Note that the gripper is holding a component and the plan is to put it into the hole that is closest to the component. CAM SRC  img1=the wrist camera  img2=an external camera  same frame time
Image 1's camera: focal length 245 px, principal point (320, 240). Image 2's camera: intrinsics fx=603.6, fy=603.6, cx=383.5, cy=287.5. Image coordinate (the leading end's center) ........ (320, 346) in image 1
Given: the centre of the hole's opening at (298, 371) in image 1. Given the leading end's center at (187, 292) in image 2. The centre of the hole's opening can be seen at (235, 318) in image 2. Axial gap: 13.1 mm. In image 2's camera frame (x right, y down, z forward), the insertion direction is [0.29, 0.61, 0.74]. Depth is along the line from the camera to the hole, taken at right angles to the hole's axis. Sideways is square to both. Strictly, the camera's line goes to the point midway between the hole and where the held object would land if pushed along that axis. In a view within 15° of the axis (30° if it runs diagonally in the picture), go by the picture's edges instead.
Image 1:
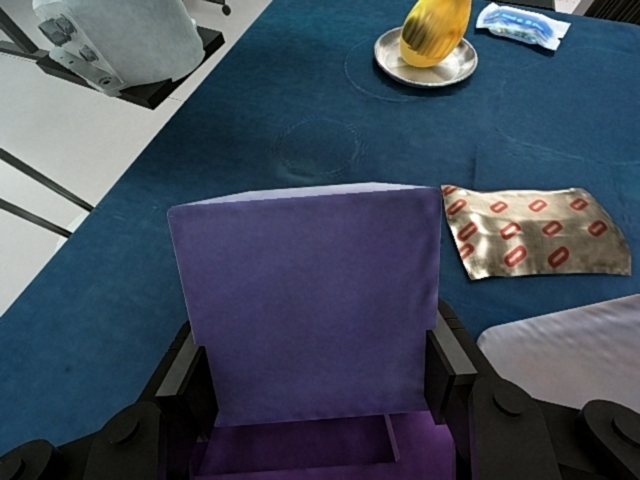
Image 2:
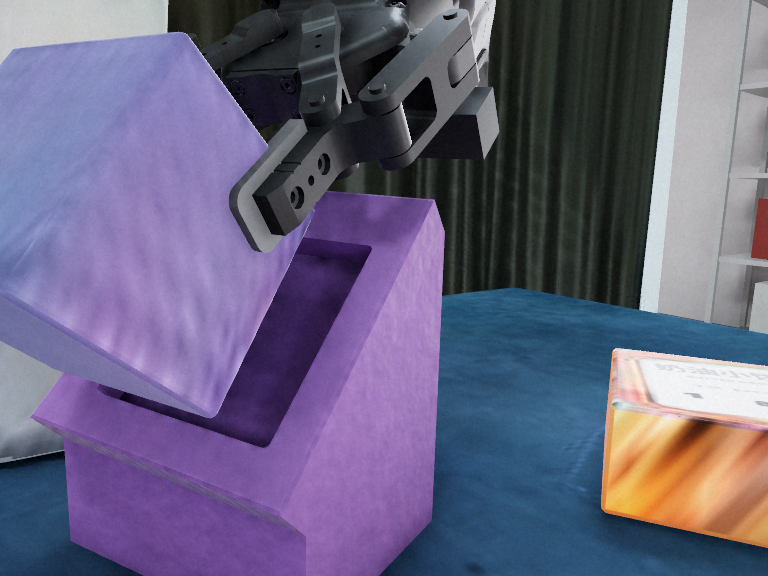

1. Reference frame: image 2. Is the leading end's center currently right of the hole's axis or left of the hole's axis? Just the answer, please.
Left
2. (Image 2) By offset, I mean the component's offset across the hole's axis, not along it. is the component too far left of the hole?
yes
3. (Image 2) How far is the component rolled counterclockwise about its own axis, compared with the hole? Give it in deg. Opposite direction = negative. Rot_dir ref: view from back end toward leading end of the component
0
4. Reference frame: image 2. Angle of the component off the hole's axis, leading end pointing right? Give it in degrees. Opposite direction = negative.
7
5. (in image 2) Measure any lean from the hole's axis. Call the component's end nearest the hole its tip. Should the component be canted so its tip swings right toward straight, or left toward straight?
Left
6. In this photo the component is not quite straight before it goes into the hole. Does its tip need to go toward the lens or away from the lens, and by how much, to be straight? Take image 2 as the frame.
Toward the lens, 2°
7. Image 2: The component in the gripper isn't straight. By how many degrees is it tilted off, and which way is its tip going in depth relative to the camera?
2°, tip away from the camera
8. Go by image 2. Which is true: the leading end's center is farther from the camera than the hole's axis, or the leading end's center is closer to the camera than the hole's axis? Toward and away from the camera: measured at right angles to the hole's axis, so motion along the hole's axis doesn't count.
Farther
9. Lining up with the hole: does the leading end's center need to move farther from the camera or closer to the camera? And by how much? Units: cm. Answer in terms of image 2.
0.97 cm closer
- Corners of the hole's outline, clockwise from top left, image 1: (243, 323), (361, 314), (401, 461), (181, 477)
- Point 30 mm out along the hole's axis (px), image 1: (290, 319)
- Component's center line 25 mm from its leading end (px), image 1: (316, 296)
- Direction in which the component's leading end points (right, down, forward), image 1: [0.07, 0.97, 0.25]
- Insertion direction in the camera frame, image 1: [0.09, 0.93, 0.36]
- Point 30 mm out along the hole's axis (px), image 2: (188, 260)
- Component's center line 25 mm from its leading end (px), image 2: (136, 249)
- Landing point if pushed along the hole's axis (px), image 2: (208, 315)
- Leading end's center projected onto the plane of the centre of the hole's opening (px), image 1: (322, 367)
